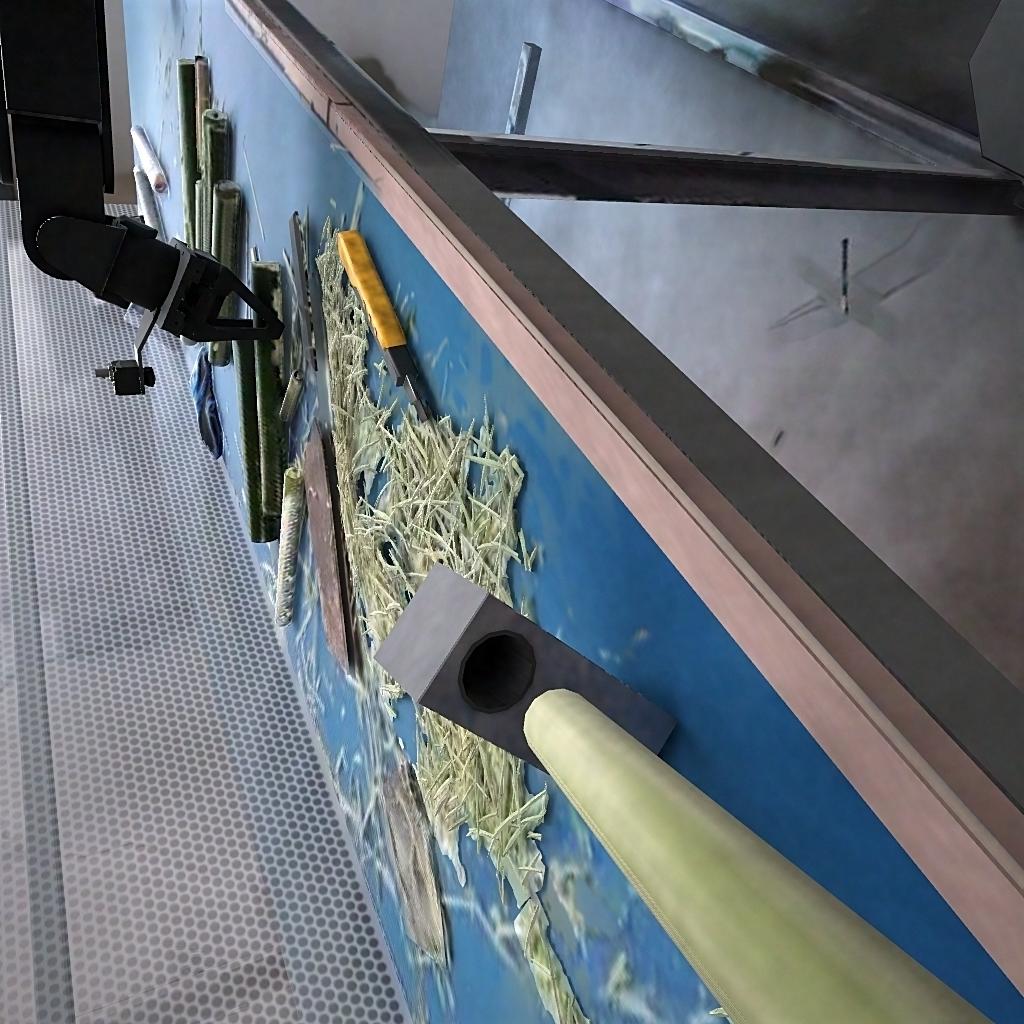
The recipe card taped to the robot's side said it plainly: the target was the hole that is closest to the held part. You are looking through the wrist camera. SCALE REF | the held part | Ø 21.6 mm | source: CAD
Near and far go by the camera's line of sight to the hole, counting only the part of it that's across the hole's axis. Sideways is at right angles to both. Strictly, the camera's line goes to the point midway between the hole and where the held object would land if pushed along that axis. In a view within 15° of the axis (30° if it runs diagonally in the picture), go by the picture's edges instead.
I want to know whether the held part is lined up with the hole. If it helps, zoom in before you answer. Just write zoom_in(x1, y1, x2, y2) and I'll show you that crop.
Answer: zoom_in(330, 500, 800, 970)
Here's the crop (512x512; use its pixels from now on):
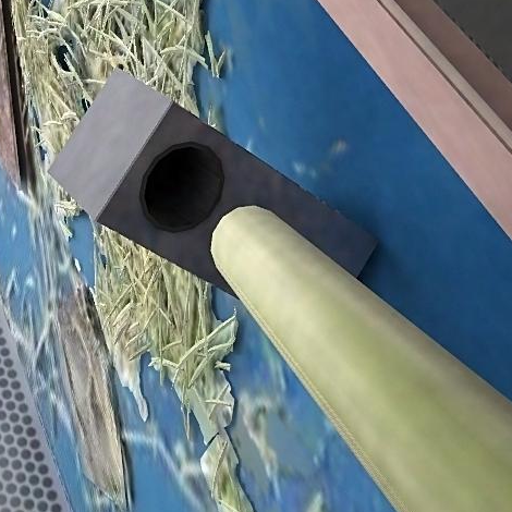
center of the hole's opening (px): (182, 187)
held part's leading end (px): (249, 245)
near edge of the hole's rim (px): (154, 165)
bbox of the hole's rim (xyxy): [145, 147, 219, 227]
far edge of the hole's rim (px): (210, 208)
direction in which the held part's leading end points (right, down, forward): [-0.17, 0.02, 0.99]
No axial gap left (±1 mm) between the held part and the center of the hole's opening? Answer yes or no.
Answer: no
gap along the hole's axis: 29 mm
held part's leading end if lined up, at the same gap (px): (232, 225)
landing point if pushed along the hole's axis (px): (198, 205)
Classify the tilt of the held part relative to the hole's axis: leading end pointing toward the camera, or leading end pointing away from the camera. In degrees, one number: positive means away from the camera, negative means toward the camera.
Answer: 22
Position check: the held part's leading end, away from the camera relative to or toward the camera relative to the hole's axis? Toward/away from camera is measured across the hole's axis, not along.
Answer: away
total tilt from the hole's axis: 22 degrees
